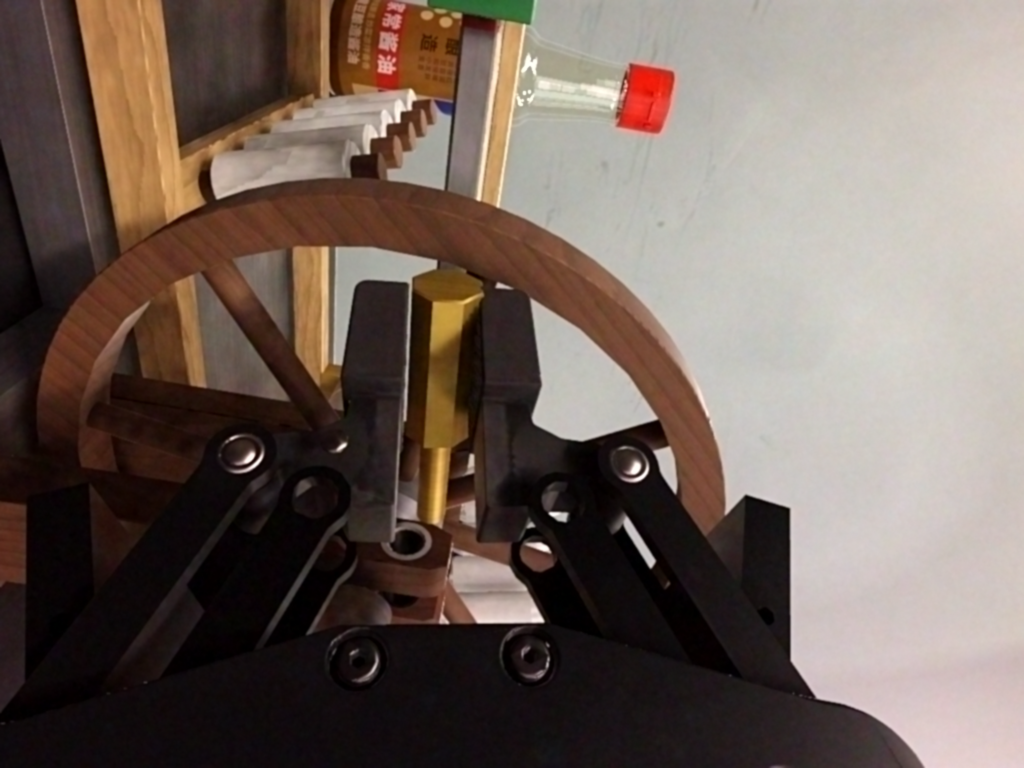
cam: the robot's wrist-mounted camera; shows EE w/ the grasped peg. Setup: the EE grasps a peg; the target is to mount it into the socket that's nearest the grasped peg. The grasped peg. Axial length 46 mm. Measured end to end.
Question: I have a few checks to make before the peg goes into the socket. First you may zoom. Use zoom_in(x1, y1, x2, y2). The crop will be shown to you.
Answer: zoom_in(290, 370, 530, 610)
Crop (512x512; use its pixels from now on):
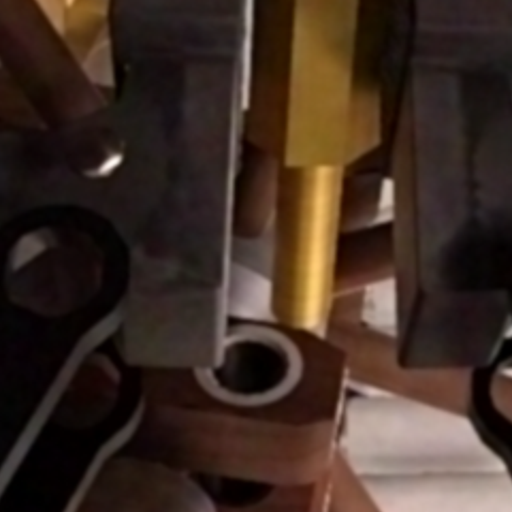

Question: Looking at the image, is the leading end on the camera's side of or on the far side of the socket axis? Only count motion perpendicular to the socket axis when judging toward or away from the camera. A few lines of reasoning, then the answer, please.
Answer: Leading end at (299, 313), socket at (248, 364)
Gap along the axis ≈ 4.4 mm
Pushed straight in, it lands at (296, 351)
Its miss has a component of 15.6 px away from the camera
Scale that way ≈ 8.77 px/mm
Offset = 15.6 / 8.77 = 1.8 mm
Answer: far side

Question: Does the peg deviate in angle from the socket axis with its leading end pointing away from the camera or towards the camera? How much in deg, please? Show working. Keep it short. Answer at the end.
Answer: If it were straight, the peg would be seen about 45° from end-on
It's seen about 44° from end-on
Its rear end leans 45 - 44 = 1° towards the camera, so its leading end points away from the camera
Answer: away, 1°

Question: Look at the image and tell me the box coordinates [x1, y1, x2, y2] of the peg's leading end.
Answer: [269, 292, 328, 335]

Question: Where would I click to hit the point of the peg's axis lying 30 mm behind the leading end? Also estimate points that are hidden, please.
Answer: (321, 18)

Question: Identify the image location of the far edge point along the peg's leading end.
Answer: (300, 292)

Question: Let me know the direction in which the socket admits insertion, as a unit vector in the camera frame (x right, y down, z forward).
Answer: [-0.12, 0.83, 0.54]
